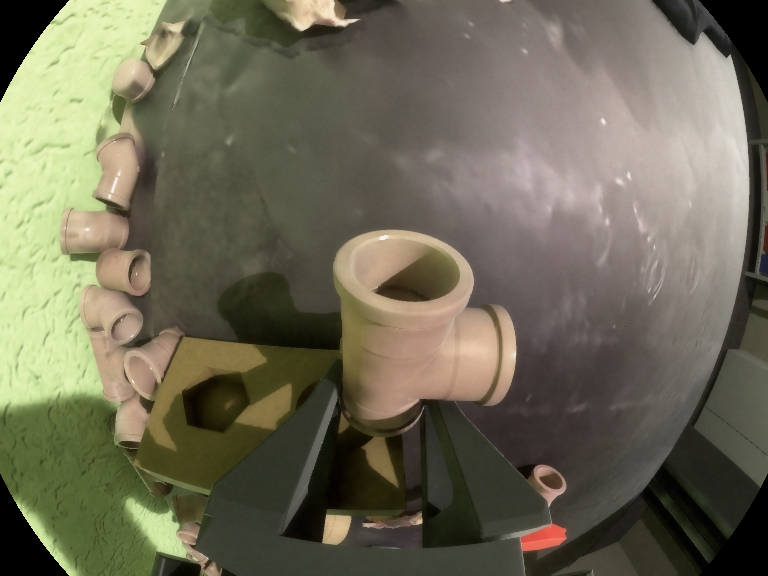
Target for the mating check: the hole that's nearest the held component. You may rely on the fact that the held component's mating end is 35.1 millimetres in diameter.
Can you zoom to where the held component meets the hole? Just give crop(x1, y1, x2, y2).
crop(230, 230, 510, 510)
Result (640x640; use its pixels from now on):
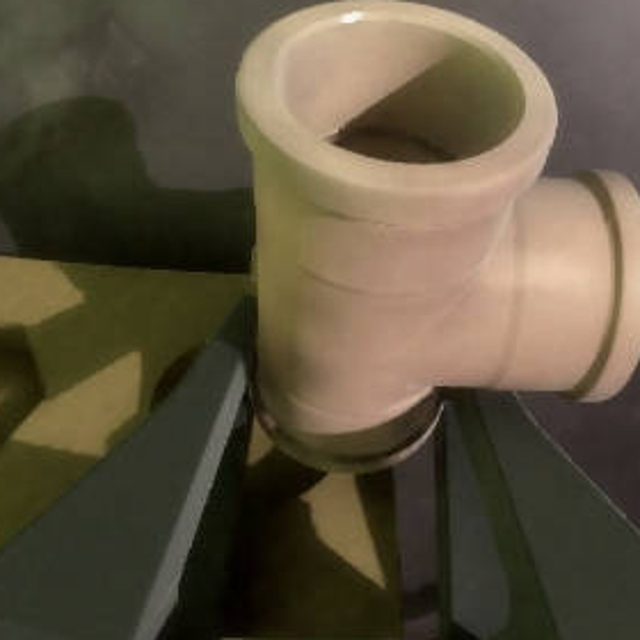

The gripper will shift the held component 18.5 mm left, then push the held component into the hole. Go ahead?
Yes. It's already straight, so go ahead.

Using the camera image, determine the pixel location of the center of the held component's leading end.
[346, 386]

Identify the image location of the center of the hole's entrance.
[247, 414]

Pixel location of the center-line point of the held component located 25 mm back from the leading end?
[360, 309]

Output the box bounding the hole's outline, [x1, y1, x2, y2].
[148, 332, 347, 508]

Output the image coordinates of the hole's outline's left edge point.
[149, 406]

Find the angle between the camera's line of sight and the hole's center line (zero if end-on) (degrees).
25

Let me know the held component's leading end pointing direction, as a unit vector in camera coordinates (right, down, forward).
[-0.09, 0.76, 0.64]

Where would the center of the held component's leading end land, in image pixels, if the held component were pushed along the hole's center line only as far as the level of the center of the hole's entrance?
[339, 423]

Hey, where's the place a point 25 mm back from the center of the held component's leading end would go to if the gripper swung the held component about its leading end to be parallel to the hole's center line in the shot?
[359, 310]
